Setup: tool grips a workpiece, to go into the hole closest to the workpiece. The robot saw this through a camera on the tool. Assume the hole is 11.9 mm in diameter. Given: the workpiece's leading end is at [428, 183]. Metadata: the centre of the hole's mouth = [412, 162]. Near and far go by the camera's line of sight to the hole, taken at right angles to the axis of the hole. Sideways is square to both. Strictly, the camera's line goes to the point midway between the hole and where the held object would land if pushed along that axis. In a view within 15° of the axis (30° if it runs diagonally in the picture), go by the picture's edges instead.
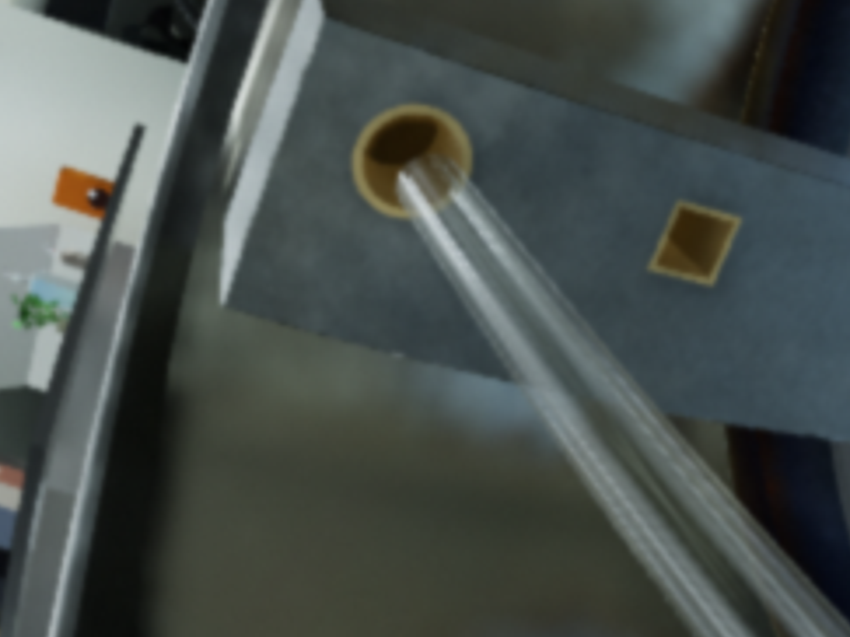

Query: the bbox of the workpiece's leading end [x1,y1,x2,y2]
[396, 153, 460, 214]
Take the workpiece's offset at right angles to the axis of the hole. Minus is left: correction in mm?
-1 mm
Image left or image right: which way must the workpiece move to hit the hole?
Image left
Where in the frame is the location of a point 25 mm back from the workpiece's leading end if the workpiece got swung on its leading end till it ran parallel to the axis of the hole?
[470, 270]
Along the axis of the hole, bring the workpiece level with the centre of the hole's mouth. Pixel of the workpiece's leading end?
[427, 181]
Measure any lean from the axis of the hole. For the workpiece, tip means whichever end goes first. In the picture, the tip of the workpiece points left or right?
left
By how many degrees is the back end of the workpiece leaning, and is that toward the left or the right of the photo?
5°, toward the right.
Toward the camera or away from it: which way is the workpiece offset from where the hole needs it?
Away
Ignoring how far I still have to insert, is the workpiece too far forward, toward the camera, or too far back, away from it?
It's too far back.
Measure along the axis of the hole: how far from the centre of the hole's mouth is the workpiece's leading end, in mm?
1 mm
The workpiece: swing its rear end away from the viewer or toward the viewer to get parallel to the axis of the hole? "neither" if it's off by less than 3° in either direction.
Toward
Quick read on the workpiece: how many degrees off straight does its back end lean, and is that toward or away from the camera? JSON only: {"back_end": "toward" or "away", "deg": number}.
{"back_end": "away", "deg": 7}
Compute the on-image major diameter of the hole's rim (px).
101
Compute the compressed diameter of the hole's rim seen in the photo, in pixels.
94
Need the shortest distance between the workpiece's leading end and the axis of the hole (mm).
3
